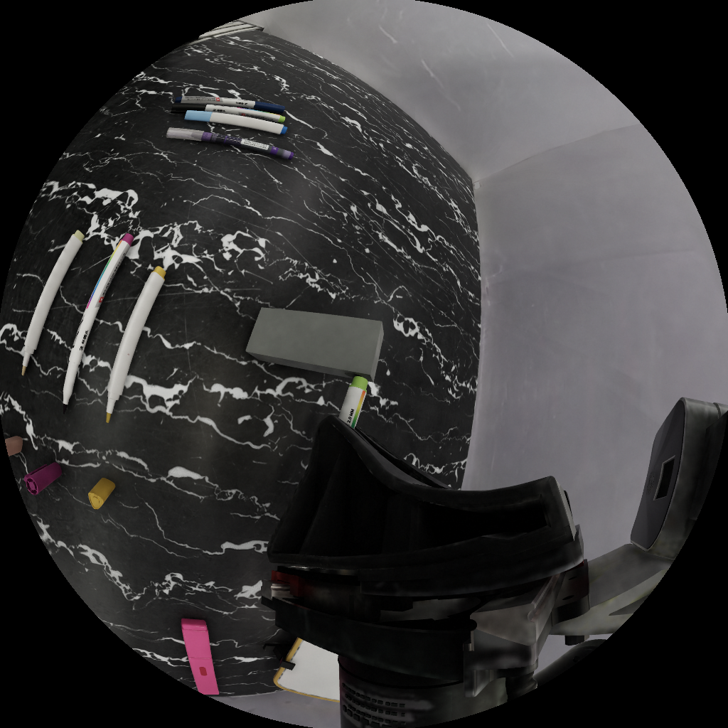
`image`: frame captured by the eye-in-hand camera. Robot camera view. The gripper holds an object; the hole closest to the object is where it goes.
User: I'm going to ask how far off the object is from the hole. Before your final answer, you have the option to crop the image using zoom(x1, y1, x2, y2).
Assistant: zoom(300, 330, 400, 430)
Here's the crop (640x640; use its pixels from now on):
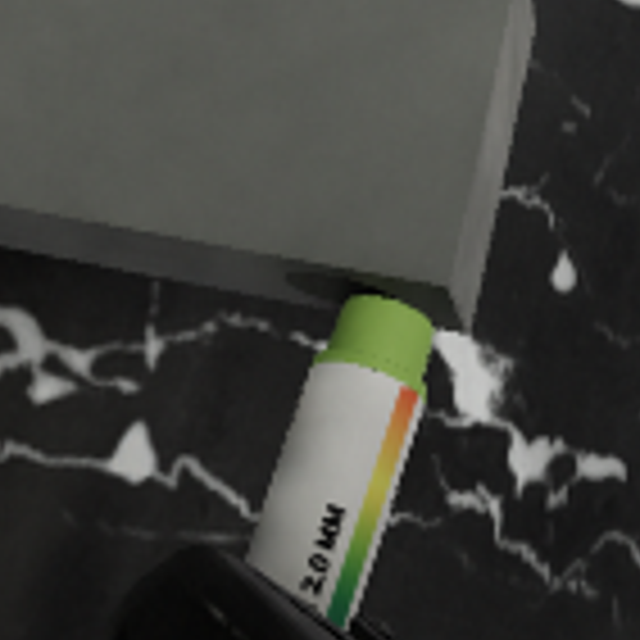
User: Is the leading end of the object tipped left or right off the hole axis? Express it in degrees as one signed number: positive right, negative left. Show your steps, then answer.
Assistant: Leading end at (390, 316)
20 mm back along its center line: (324, 513)
If it were straight, that would be at (342, 525)
The difference has a component of 20.3 px left
At about 11.13 px/mm, that's 20.3 / 11.13 = 1.8 mm
Its rear end leans asin(1.8 / 20) = 5° that way, so its leading end points right
Answer: 5
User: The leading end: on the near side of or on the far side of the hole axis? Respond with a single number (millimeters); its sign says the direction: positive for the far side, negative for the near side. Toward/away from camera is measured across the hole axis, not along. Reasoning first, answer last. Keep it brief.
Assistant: Leading end at (390, 316), hole at (340, 290)
Gap along the axis ≈ 3.2 mm
Pushed straight in, it lands at (397, 283)
Its miss has a component of 20.4 px to the near side
Scale that way ≈ 2.31 px/mm
Offset = 20.4 / 2.31 = 8.8 mm
Answer: -8.8
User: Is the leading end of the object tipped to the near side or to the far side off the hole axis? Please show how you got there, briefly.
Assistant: If it were straight, the object would be seen about 78° from end-on
It's seen about 68° from end-on
Its rear end leans 78 - 68 = 10° to the near side, so its leading end points to the far side
Answer: far side
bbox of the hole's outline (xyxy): [282, 271, 397, 308]
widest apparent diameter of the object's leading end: 95 px
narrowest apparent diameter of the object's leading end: 35 px
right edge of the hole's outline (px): (397, 304)
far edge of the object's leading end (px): (384, 332)
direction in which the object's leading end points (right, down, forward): [0.29, -0.86, 0.43]
